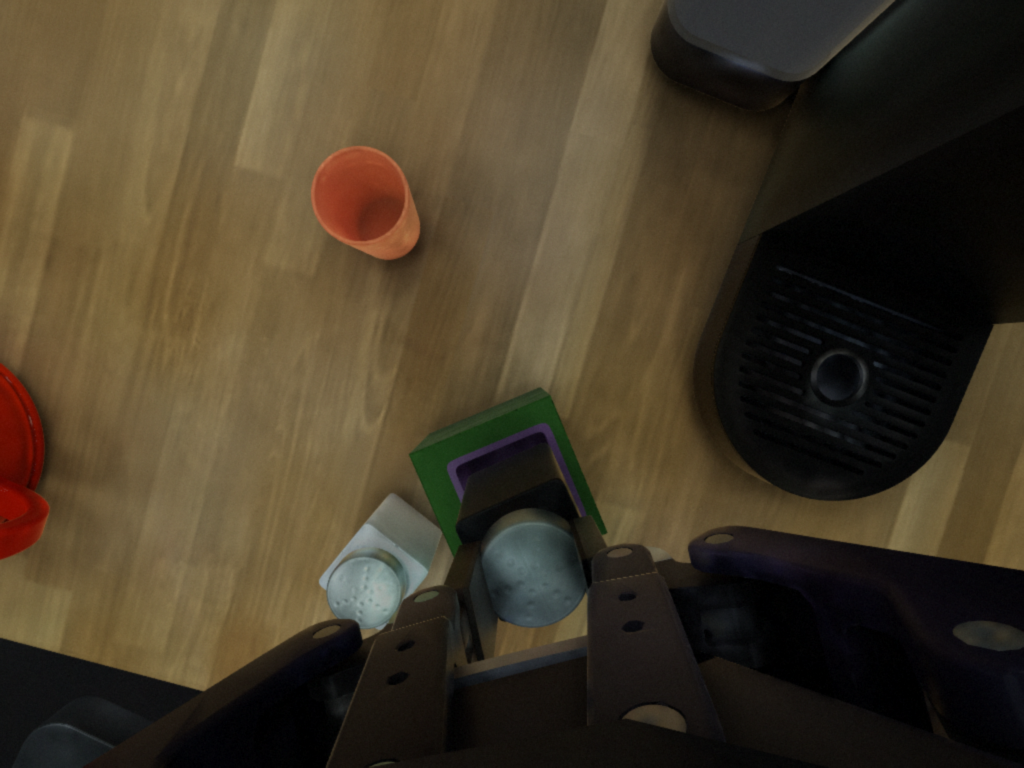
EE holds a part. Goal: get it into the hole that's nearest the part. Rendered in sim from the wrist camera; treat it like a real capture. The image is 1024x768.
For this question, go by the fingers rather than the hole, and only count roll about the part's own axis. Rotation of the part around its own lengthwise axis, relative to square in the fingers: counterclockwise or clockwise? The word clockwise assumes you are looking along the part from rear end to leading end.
counterclockwise
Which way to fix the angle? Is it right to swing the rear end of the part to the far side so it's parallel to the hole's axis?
no
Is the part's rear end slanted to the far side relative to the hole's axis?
yes
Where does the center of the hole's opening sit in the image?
(517, 492)
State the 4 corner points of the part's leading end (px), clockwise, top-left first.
(465, 476), (547, 439), (582, 517), (502, 553)
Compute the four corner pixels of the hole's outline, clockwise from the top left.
(453, 467), (543, 429), (580, 517), (491, 554)
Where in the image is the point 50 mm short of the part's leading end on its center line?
(530, 551)
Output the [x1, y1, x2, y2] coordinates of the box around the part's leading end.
[465, 439, 582, 553]
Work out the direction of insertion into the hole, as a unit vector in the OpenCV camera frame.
[-0.02, -0.05, 1.00]
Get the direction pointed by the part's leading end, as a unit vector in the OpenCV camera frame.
[-0.01, -0.10, 0.99]
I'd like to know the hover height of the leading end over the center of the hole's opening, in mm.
7.9 mm
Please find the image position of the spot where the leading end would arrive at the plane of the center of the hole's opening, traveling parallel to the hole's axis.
(523, 491)
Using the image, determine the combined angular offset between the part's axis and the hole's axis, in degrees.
2.9°
